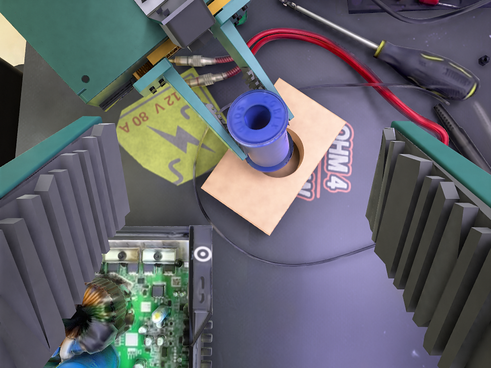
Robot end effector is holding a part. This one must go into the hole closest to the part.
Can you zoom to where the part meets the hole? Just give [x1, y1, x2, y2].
[200, 90, 330, 220]
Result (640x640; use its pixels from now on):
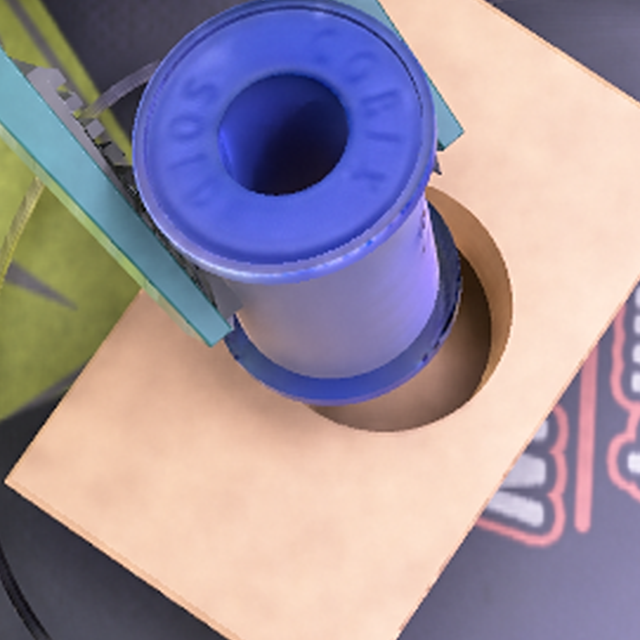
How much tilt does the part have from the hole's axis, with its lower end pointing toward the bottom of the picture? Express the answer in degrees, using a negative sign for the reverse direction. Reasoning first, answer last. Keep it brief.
Lower end at (335, 286)
50 mm back along its center line: (288, 144)
If it were straight, that would be at (360, 202)
The difference has a component of 61.5 px toward the top of the picture
At about 7.53 px/mm, that's 61.5 / 7.53 = 8.2 mm
Its top leans asin(8.2 / 50) = 9° that way, so its lower end points toward the bottom of the picture
Answer: 9
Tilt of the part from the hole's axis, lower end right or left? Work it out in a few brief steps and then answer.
Lower end at (335, 286)
50 mm back along its center line: (288, 144)
If it were straight, that would be at (360, 202)
The difference has a component of 71.5 px left
At about 7.73 px/mm, that's 71.5 / 7.73 = 9.2 mm
Its top leans asin(9.2 / 50) = 11° that way, so its lower end points right
Answer: right
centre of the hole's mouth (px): (383, 303)
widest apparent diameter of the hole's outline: 257 px
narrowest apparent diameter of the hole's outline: 253 px
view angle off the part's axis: 23 deg
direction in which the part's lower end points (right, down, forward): [0.19, 0.27, 0.94]
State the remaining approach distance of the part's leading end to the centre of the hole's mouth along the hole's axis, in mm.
Hard to tell from nearly end-on: about 10 to 39 mm. A side view would help.
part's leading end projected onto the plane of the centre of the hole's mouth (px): (329, 308)
